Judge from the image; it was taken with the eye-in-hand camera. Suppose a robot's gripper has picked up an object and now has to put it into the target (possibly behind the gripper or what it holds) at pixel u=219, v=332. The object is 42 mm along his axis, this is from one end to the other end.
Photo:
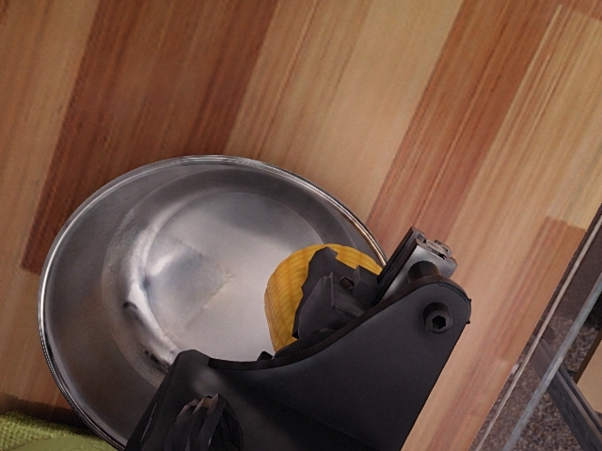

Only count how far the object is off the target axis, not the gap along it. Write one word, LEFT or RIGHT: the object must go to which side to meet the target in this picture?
LEFT
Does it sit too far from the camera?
No.
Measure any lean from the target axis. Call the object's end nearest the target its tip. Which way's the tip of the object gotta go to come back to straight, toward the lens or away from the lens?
Away
